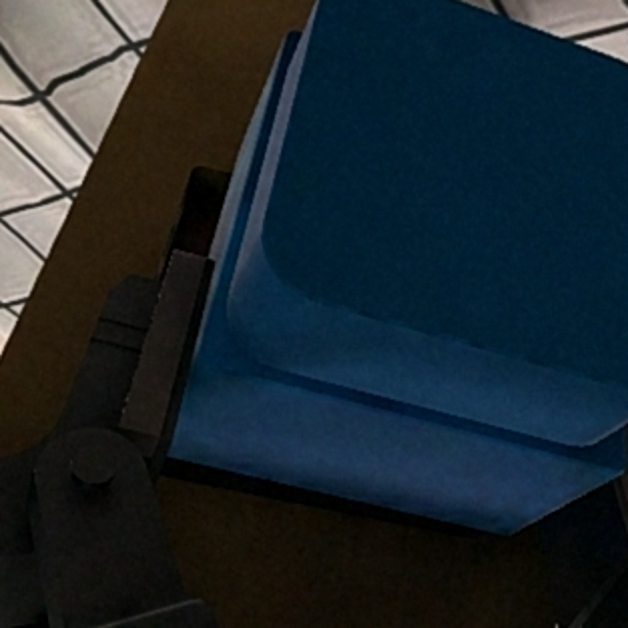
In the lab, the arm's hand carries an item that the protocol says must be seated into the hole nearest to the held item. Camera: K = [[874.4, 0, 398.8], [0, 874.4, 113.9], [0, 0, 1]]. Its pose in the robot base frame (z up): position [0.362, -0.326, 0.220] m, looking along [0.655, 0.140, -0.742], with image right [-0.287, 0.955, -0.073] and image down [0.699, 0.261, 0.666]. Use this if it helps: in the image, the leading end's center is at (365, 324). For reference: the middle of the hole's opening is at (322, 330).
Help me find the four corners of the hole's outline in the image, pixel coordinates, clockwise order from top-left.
(193, 163), (485, 238), (486, 541), (90, 461)

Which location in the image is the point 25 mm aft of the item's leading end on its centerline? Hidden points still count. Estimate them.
(414, 261)

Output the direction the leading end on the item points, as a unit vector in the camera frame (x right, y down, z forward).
[-0.35, 0.59, 0.72]

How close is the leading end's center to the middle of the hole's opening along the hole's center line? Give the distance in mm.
9 mm

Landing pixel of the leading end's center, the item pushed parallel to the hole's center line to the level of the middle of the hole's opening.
(353, 348)

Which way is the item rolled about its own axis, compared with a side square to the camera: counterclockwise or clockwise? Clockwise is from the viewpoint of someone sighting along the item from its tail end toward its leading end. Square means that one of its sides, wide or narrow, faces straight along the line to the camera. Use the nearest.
Counterclockwise

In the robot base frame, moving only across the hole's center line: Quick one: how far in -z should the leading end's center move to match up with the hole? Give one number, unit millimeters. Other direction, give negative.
2

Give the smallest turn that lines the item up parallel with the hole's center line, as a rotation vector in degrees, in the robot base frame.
[0, -7, 5]

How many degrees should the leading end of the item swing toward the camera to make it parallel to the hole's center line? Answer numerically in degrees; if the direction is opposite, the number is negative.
5

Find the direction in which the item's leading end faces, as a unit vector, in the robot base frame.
[0.99, -0.08, -0.12]

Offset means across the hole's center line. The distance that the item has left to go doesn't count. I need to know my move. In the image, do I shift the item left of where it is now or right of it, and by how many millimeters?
Left of it, 7 mm

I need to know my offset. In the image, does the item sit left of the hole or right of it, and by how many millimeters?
Right of it, 7 mm

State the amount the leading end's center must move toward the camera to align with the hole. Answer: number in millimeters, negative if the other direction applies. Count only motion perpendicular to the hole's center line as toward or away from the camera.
-1

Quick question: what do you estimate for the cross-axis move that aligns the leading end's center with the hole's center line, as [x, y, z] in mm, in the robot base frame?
[0.0, -6.6, -2.5]
